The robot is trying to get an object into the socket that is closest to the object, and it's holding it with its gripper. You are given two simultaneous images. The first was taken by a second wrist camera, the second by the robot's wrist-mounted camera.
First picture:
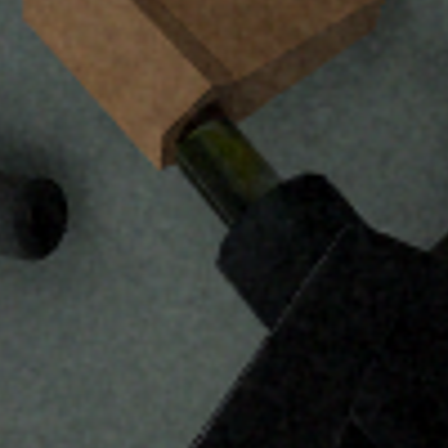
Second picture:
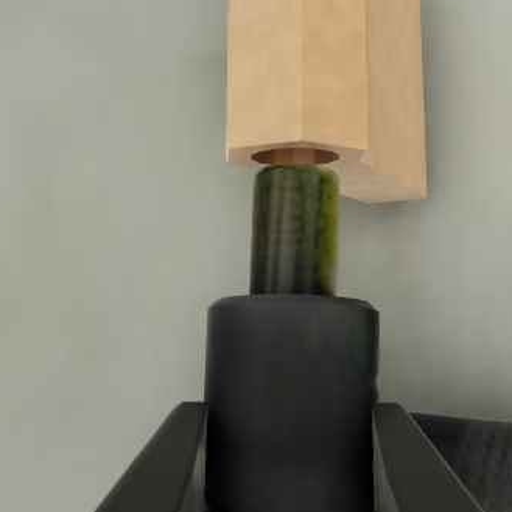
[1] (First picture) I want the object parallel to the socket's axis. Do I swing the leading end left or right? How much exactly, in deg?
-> 2° left
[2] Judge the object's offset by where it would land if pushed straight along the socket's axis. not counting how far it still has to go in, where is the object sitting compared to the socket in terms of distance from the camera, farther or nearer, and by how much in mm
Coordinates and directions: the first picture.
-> nearer, 2.5 mm
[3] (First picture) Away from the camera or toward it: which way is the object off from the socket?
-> toward
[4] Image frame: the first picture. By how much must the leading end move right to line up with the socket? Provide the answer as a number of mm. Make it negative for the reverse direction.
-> 1.9
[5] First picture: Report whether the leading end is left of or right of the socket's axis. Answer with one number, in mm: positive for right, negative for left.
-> -1.9
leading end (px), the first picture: [201, 140]
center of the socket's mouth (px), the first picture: [205, 123]
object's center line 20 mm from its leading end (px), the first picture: [298, 254]
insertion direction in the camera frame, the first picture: [-0.65, -0.64, 0.41]
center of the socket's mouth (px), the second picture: [295, 157]
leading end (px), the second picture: [296, 172]
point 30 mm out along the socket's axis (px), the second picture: [296, 441]
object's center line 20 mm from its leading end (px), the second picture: [292, 363]
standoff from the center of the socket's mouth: 2.3 mm
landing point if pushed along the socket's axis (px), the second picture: [296, 151]
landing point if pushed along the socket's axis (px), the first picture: [190, 127]
